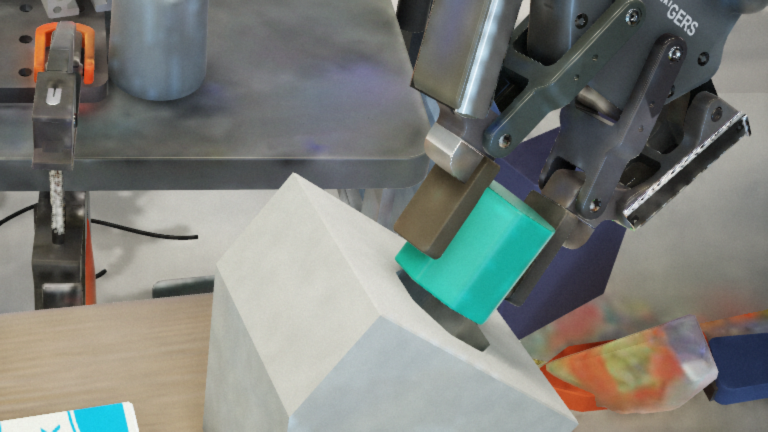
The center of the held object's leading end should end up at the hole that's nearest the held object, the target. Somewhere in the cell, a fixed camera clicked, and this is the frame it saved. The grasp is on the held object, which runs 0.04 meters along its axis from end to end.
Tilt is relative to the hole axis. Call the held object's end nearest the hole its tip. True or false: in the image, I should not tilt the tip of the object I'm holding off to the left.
False
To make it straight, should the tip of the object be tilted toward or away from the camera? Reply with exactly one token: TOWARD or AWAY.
AWAY
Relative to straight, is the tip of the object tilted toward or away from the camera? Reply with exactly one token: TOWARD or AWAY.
TOWARD
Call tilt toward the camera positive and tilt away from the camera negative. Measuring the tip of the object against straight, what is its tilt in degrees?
+4°
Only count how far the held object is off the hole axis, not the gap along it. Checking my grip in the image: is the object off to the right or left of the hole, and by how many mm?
Left, 5.0 mm
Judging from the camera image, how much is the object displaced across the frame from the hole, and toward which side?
5.0 mm toward the left
